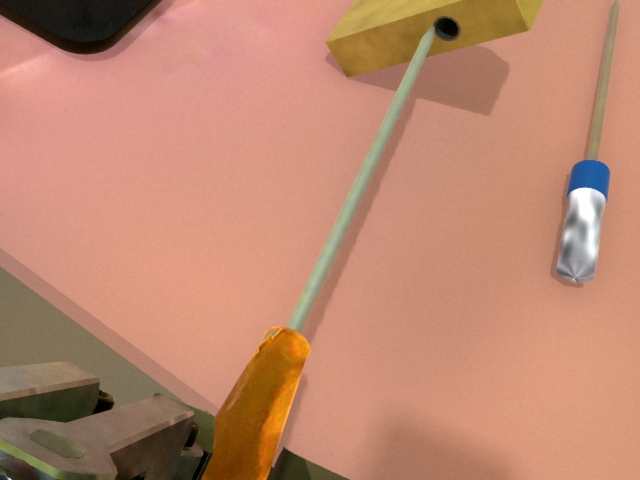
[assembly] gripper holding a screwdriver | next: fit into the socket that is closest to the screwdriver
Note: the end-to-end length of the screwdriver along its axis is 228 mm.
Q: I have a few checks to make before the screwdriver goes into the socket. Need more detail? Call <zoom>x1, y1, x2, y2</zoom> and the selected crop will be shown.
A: <zoom>370, 0, 470, 100</zoom>
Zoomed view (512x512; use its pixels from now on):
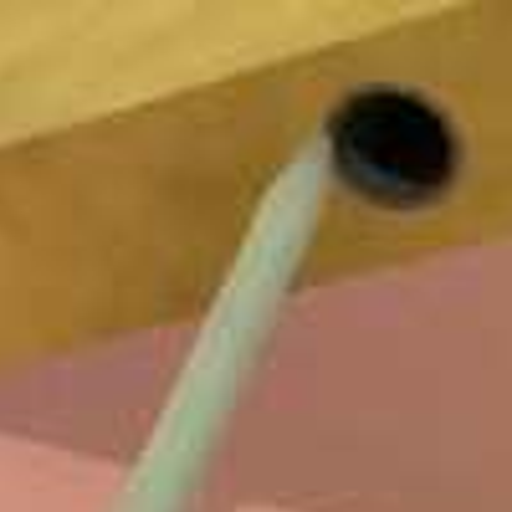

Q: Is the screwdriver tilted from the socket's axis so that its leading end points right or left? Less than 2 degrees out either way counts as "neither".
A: left

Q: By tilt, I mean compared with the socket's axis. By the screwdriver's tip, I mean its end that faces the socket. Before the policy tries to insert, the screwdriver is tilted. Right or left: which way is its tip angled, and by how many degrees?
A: Left, 3.4 degrees

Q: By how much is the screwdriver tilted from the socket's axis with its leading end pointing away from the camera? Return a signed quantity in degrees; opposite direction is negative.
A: 1.9

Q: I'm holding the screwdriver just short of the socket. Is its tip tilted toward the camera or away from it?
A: Away from the camera.
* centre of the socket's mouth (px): [392, 147]
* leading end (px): [322, 144]
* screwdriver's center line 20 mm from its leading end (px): [244, 312]
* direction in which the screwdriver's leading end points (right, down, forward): [0.36, -0.75, 0.56]
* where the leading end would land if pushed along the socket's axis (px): [338, 116]
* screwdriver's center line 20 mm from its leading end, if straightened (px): [225, 310]
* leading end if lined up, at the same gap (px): [376, 175]
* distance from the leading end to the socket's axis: 4.5 mm
